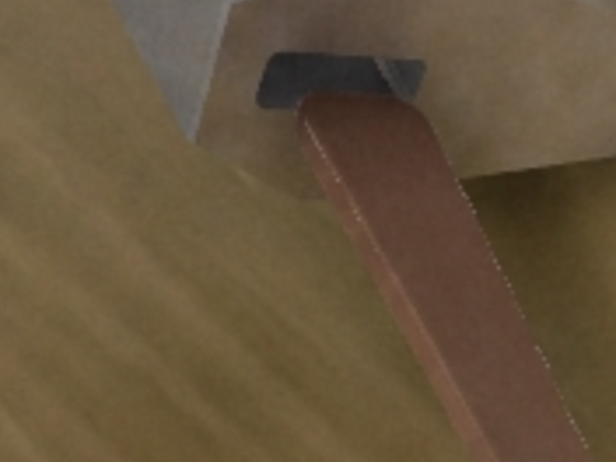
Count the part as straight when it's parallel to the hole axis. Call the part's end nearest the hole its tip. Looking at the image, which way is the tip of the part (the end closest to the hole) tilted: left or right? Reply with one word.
right

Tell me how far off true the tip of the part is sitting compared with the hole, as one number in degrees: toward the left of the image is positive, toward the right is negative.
-2°

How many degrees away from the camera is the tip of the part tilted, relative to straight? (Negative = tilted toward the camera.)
2°

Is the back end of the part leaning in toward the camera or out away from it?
toward

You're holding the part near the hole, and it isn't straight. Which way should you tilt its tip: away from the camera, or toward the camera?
toward

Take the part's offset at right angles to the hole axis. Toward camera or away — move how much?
1.5 mm toward the camera.

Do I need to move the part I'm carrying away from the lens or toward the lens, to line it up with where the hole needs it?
I need to move it toward the lens.

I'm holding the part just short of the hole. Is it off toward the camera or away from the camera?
It's off away from the camera.
